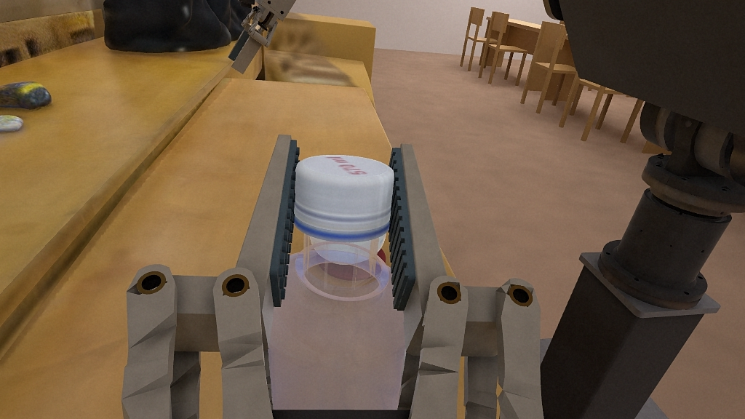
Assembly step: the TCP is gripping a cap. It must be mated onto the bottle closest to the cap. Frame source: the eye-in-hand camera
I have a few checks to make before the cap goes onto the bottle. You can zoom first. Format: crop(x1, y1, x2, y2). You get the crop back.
crop(270, 160, 410, 300)
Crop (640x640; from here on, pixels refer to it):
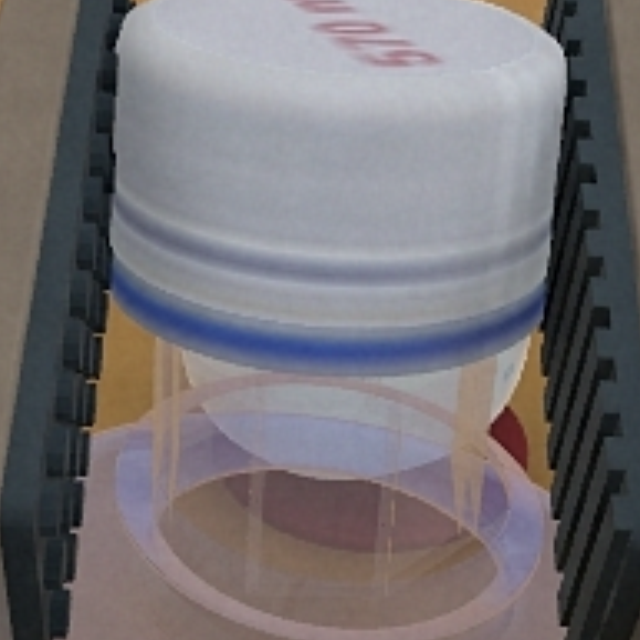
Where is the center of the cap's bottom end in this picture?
[328, 286]
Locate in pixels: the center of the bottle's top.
[325, 314]
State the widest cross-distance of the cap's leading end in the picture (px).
439 px
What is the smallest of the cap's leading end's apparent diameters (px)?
167 px
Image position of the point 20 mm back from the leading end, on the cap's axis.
[345, 34]
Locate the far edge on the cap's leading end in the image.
[333, 212]
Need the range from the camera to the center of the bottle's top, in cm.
14.7 cm
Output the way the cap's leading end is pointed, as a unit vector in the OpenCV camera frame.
[-0.09, 0.94, 0.34]
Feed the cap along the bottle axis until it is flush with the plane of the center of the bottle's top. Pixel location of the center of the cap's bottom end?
[326, 328]
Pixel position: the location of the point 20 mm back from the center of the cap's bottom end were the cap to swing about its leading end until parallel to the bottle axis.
[344, 49]
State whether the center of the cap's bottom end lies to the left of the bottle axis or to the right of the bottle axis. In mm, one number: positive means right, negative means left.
0
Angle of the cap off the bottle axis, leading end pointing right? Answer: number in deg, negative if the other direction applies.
0
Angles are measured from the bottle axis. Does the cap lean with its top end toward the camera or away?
away
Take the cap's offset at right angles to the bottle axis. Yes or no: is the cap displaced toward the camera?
Yes
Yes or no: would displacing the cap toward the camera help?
No
